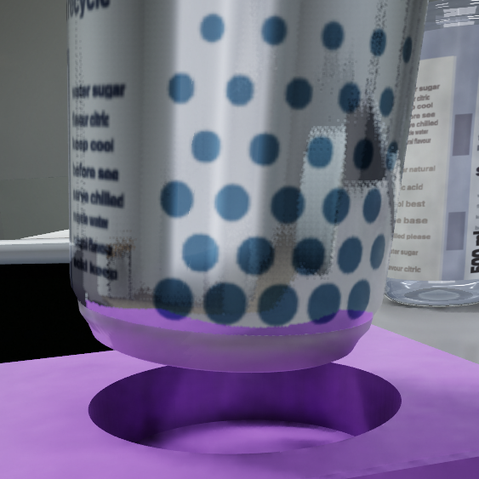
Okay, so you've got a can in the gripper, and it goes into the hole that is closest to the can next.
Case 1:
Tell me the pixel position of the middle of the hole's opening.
(241, 395)
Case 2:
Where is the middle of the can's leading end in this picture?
(222, 336)
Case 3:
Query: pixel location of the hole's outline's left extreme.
(90, 401)
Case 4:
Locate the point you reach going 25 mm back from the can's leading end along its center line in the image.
(232, 187)
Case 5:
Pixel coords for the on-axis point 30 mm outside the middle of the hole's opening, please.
(236, 224)
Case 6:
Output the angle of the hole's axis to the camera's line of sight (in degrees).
72
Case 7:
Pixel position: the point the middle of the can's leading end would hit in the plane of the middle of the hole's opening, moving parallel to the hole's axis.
(224, 395)
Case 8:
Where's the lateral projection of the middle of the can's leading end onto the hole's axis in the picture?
(239, 336)
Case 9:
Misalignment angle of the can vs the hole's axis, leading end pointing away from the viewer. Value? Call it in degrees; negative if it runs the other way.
+1
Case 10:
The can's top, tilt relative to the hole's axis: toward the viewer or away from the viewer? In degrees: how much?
1° toward
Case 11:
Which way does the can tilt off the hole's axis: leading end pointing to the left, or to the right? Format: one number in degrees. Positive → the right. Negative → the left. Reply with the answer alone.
-6
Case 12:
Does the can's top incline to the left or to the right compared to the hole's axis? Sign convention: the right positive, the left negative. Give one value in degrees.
+6
